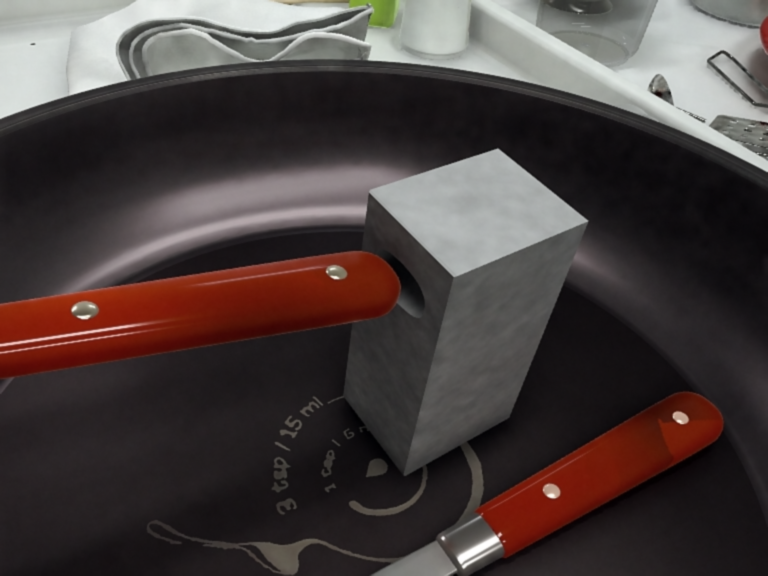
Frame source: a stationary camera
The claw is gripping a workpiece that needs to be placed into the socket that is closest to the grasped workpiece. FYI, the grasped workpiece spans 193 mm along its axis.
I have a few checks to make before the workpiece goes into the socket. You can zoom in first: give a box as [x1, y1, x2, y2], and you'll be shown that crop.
[100, 150, 480, 530]
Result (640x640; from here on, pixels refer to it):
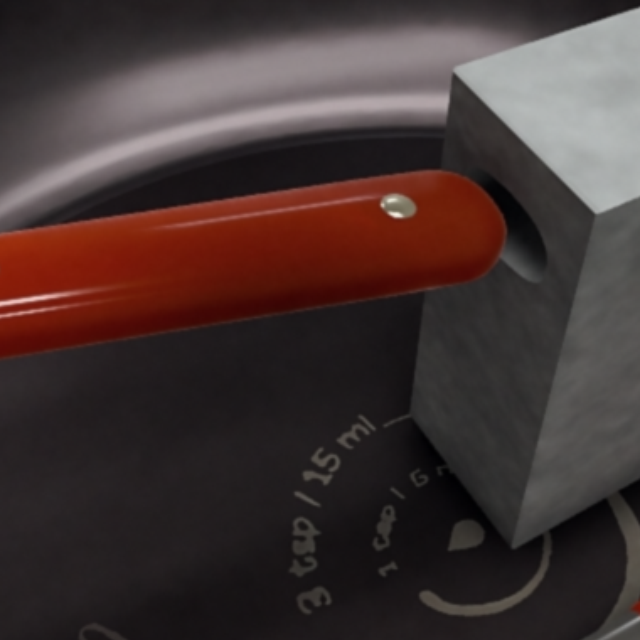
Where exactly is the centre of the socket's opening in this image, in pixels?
(503, 223)
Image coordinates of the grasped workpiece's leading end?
(496, 216)
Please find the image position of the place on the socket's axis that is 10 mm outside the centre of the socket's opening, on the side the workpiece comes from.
(443, 248)
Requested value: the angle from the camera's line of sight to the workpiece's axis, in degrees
60
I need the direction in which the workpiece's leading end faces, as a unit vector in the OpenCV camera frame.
[0.86, -0.16, 0.49]
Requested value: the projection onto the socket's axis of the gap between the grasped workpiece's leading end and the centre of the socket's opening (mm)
3
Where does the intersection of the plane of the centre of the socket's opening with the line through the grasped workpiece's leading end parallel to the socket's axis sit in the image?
(511, 210)
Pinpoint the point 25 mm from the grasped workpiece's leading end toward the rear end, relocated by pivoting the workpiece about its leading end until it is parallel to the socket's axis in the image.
(335, 281)
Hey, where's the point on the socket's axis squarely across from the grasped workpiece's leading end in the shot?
(487, 230)
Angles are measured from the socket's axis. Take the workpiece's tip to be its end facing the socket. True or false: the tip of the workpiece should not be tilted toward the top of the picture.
False
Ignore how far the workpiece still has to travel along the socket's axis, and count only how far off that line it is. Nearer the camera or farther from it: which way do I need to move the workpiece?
Farther from it.
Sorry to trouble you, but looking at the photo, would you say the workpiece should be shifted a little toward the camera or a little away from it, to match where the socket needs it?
away
